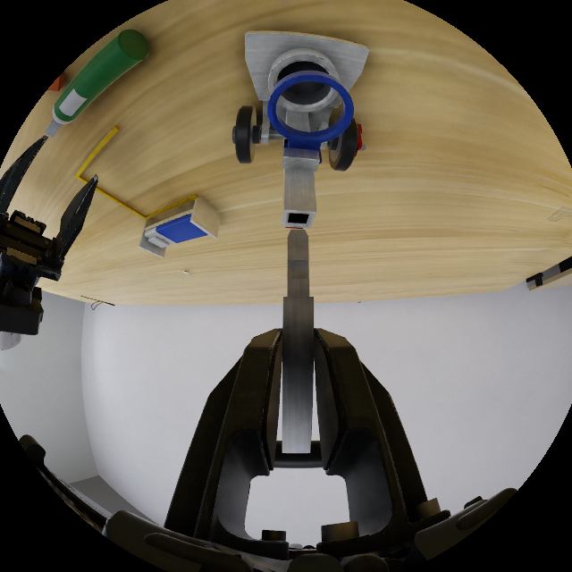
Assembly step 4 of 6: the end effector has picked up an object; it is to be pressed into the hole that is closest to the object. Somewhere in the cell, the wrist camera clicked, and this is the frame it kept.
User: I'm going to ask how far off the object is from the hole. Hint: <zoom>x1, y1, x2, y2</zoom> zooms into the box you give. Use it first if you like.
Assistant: <zoom>250, 200, 360, 310</zoom>
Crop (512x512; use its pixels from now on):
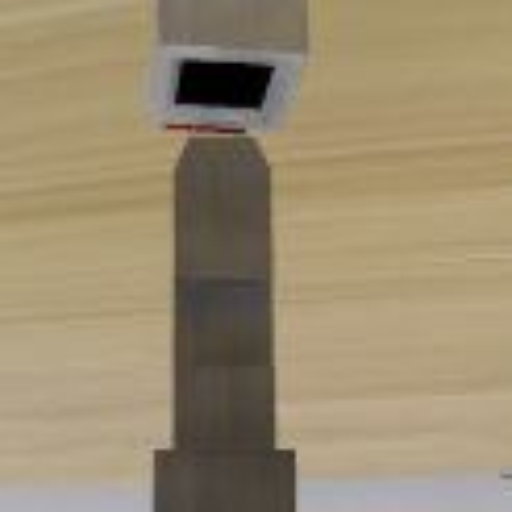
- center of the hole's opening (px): (223, 92)
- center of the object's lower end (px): (220, 148)
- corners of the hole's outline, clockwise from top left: (178, 61), (282, 68), (264, 120), (169, 114)
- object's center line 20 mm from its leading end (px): (222, 346)
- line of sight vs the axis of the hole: 58°
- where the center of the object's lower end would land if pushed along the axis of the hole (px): (220, 82)
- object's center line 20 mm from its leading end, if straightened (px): (221, 343)

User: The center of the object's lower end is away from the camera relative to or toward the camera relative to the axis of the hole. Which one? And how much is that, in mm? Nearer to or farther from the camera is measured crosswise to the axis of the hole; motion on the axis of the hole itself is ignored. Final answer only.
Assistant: toward, 2 mm

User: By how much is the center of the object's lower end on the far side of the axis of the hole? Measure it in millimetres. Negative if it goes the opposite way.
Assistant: -2

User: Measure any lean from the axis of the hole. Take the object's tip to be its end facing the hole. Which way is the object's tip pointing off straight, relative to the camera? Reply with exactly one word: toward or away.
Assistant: toward

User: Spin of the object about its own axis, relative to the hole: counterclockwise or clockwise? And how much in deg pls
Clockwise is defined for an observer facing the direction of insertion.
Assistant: counterclockwise, 7°
